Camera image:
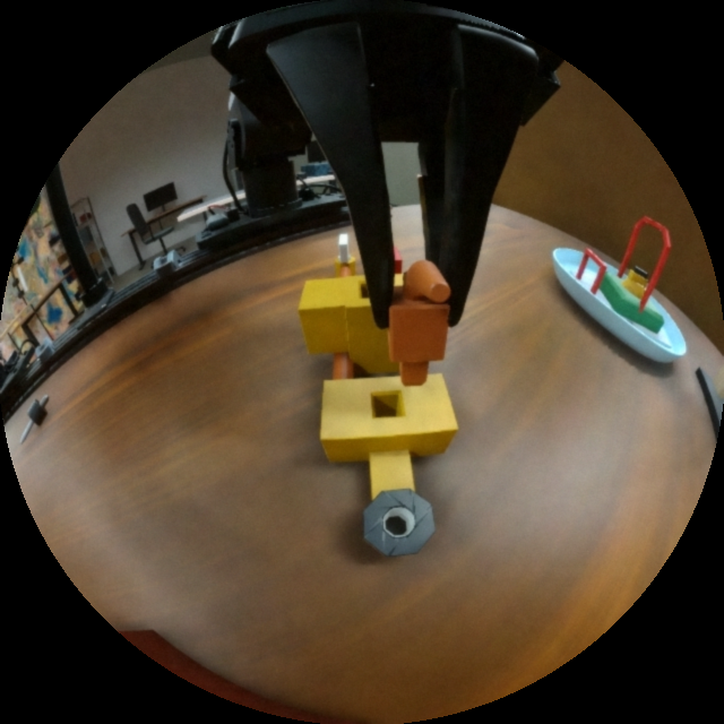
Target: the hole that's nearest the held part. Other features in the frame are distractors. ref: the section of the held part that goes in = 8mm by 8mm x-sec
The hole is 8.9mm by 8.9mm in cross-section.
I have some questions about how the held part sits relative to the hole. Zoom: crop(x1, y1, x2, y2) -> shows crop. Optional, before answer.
crop(330, 290, 490, 450)
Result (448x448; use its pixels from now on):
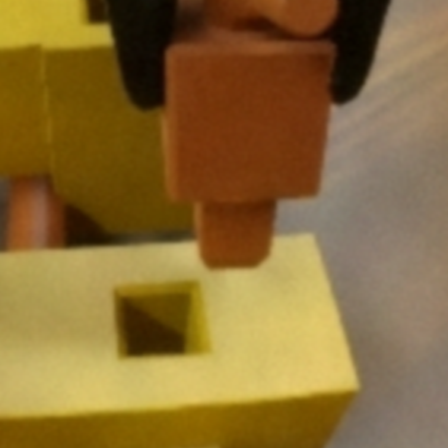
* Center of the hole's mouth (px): x=160, y=319
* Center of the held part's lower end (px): x=229, y=254
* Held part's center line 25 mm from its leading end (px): x=239, y=60
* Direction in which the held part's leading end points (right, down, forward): [0.08, 0.79, 0.60]
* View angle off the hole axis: 34°

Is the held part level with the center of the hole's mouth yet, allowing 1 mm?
No
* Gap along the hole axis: 6.4 mm
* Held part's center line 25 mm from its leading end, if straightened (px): x=257, y=81
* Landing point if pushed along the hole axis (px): x=223, y=287

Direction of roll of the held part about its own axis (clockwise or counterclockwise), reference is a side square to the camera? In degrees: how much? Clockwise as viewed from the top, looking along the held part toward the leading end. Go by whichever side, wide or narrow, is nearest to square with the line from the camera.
Counterclockwise, 9°

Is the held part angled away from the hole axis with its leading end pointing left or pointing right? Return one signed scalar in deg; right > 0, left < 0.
4

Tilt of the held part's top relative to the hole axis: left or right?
Left

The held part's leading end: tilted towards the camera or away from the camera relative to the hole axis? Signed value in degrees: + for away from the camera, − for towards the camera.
-8

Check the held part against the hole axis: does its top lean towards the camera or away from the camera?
Away

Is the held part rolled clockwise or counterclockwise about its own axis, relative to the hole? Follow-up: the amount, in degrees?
Clockwise, 4°

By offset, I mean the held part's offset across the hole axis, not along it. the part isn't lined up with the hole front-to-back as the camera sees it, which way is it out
back, away from the camera

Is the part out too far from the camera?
Yes
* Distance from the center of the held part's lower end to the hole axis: 9.2 mm
